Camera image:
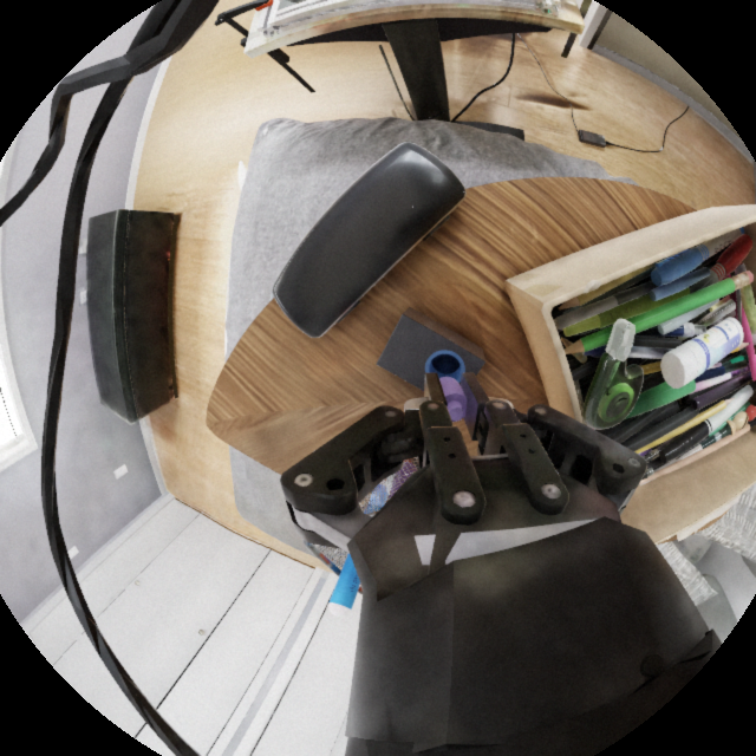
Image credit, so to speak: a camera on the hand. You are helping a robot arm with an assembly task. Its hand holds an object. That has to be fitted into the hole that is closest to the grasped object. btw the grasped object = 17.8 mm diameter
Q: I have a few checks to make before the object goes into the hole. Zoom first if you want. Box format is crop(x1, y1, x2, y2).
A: crop(370, 310, 490, 430)
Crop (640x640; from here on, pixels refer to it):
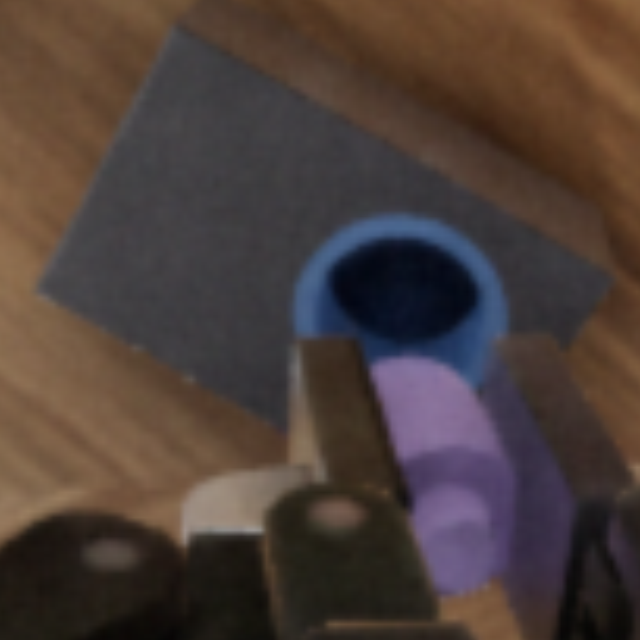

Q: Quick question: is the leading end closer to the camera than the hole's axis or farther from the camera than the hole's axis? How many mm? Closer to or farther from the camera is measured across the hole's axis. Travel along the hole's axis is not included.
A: 2 mm farther

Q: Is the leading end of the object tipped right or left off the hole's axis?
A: Left

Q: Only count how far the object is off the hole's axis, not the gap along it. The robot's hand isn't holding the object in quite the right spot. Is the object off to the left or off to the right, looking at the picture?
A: It's off to the right.

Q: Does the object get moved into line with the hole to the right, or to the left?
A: left
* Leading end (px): (405, 422)
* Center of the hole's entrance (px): (399, 318)
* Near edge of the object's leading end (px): (413, 353)
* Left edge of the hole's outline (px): (314, 308)
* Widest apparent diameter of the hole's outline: 172 px
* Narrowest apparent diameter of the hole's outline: 160 px
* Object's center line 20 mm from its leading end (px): (434, 499)
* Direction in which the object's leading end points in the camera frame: [0.06, -0.36, 0.93]
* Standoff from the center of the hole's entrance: 27 mm
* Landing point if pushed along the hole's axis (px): (415, 338)
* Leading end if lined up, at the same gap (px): (388, 401)
